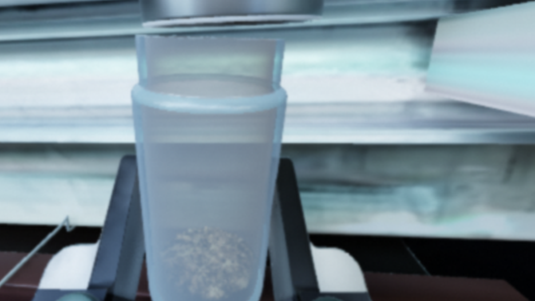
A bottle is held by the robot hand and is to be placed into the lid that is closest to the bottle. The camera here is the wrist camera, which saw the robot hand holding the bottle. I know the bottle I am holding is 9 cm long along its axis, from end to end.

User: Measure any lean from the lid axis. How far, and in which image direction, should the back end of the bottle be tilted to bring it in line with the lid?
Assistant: 3° to the right
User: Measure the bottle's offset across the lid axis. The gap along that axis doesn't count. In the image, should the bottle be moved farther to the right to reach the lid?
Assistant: Yes
